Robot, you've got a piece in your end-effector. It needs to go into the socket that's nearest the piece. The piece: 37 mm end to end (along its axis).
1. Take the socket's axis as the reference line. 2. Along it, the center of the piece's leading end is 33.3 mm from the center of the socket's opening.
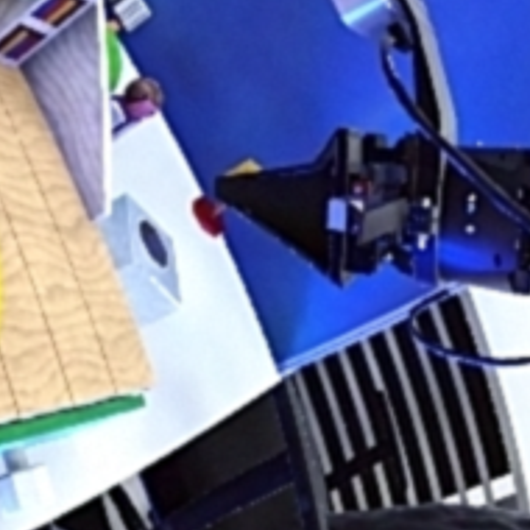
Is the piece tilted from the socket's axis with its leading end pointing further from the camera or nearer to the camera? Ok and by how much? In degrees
Further, 9 degrees
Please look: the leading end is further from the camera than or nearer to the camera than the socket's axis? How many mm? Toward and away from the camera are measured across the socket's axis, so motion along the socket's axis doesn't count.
Hard to tell from this view: somewhere between 18.0 mm nearer and 0.0 mm. A closer look or another angle would help.
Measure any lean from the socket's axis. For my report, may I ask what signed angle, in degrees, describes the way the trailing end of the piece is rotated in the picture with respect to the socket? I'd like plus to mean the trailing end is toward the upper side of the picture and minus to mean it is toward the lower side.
+7°
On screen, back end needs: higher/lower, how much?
Lower, 7°
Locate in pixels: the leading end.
(206, 218)
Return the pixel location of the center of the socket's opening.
(153, 243)
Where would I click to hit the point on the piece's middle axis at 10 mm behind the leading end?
(220, 207)
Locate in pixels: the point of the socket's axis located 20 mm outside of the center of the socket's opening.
(184, 226)
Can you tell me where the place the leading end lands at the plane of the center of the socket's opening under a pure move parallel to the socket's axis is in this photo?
(153, 248)
